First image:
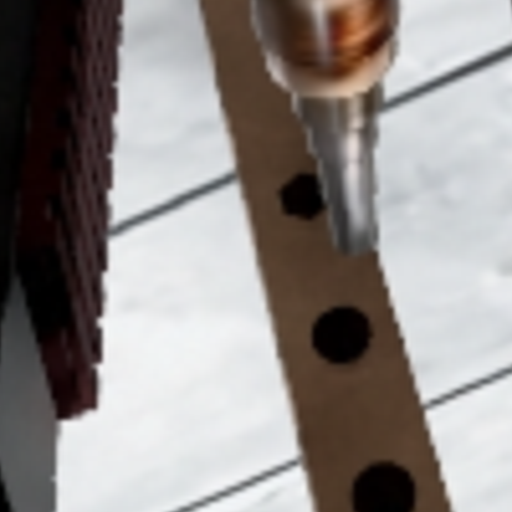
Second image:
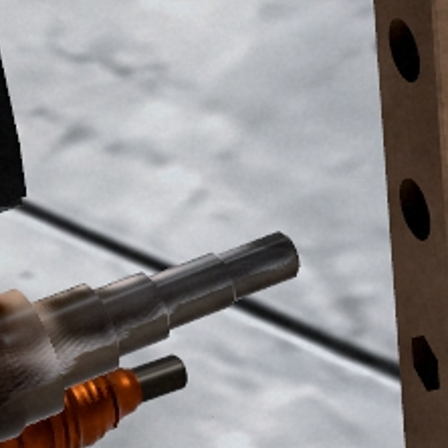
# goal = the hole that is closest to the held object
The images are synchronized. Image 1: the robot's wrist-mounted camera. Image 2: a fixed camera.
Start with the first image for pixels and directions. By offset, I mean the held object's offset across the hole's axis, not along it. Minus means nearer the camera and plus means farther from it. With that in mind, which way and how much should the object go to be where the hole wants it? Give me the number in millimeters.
-3.4 mm

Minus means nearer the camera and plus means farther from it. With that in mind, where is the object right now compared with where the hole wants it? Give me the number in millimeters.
+3.4 mm

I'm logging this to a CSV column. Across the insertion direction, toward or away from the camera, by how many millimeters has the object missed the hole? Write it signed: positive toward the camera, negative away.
-3.4

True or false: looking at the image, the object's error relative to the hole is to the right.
True

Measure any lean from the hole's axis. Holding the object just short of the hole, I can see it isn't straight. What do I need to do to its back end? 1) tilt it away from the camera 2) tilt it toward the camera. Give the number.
2

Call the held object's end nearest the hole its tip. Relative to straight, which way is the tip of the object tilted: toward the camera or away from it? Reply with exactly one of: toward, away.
toward

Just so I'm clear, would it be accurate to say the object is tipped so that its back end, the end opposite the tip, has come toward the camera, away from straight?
No
